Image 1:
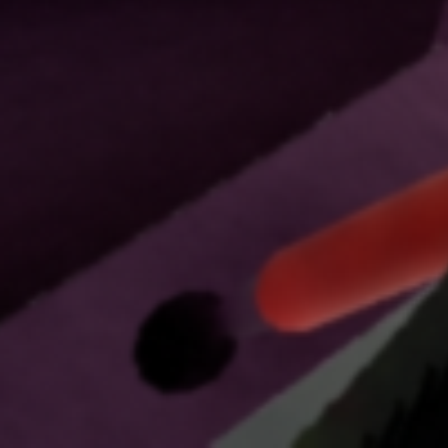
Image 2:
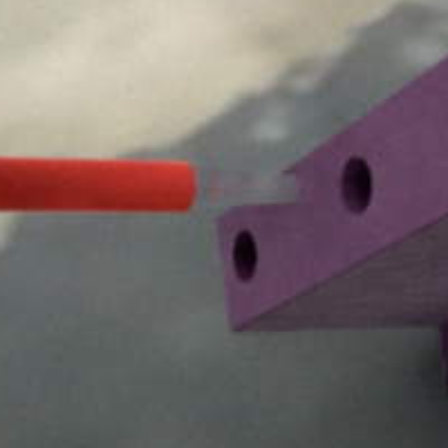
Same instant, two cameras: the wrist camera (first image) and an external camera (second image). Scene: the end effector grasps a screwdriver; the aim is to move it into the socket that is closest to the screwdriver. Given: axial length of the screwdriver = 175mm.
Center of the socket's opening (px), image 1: [187, 341]
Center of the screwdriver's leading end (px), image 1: [238, 313]
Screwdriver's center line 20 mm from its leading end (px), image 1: [328, 274]
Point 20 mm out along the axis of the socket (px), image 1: [263, 306]
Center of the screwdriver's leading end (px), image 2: [294, 188]
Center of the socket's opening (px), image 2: [356, 185]
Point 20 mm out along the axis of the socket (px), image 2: [206, 183]
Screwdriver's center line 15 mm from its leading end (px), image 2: [178, 186]
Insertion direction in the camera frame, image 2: [0.90, 0.05, 0.44]
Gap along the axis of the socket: 7.6 mm
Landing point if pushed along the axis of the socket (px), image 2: [349, 189]
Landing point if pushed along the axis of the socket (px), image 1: [210, 326]

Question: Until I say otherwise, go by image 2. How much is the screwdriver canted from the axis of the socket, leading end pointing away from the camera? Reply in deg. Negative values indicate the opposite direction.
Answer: -1

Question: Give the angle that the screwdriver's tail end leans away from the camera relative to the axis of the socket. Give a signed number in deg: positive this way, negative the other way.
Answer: 1

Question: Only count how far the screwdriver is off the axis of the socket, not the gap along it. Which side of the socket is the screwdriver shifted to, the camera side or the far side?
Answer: The far side, 1.7 mm.
